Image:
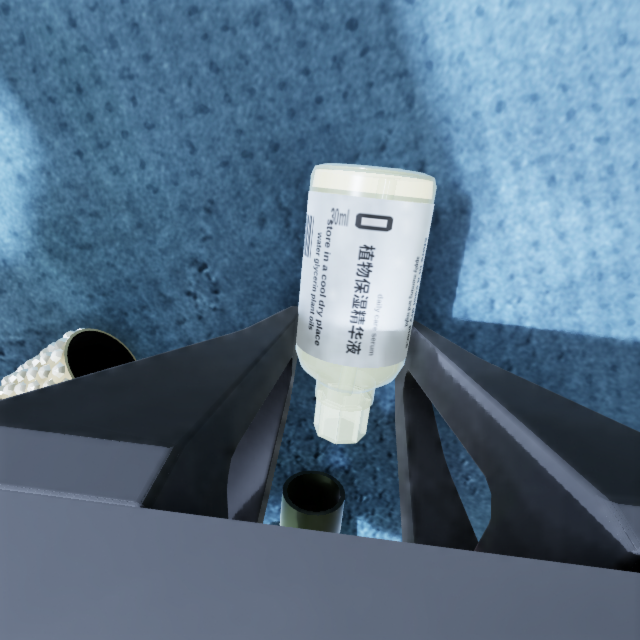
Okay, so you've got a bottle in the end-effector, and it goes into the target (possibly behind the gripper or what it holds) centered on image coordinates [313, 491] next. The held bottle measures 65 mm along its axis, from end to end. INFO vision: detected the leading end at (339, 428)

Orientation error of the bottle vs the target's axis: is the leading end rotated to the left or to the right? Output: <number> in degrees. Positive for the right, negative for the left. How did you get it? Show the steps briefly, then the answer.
Leading end at (339, 428)
50 mm back along its center line: (365, 239)
If it were straight, that would be at (363, 238)
The difference has a component of 1.4 px to the right
At about 4.4 px/mm, that's 1.4 / 4.4 = 0.3 mm
Its tail end leans asin(0.3 / 50) = 0° that way
So: 0
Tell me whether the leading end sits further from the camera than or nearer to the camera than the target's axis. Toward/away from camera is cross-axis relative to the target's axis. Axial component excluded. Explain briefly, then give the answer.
Leading end at (339, 428), target at (313, 491)
Gap along the axis ≈ 22.8 mm
Pushed straight in, it lands at (330, 498)
Its miss has a component of 4.9 px nearer to the camera
Scale that way ≈ 2.5 px/mm
Offset = 4.9 / 2.5 = 2.0 mm
So: Nearer
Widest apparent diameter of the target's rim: 54 px
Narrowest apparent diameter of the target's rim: 38 px
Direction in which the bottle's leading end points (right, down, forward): [-0.10, 0.95, 0.31]
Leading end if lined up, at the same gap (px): (321, 422)
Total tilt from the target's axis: 0 deg
